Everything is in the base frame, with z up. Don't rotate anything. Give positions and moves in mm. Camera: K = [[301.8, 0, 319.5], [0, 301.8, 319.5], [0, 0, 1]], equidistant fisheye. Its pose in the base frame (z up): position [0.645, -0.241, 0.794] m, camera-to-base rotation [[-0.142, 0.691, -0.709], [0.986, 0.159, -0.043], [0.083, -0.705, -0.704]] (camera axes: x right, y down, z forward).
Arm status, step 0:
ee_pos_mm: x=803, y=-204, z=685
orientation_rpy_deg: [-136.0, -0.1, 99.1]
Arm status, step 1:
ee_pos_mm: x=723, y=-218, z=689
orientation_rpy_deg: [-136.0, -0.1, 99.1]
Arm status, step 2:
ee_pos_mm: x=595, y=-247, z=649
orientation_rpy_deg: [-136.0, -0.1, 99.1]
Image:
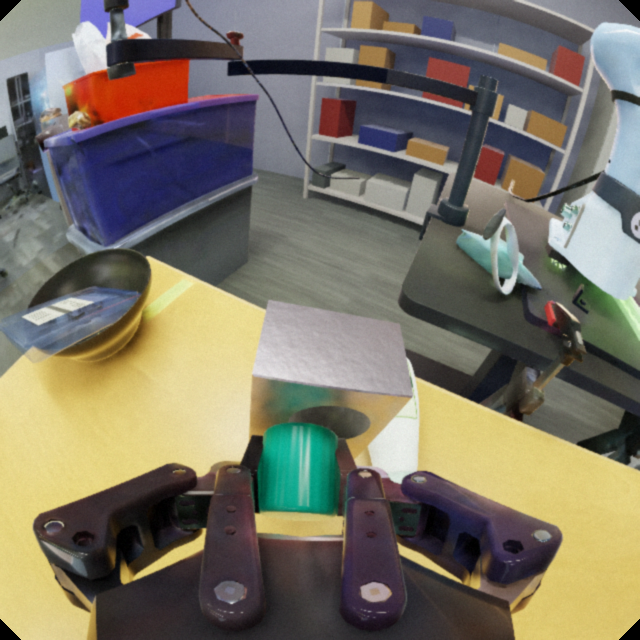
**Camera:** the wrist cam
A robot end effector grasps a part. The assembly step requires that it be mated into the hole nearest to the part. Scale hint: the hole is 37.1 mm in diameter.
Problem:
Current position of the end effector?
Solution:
x=595, y=-247, z=649
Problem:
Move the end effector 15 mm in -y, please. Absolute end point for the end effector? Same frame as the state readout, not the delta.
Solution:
x=595, y=-262, z=649
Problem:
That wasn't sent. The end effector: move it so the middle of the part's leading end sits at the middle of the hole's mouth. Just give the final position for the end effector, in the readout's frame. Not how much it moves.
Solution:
x=590, y=-235, z=656
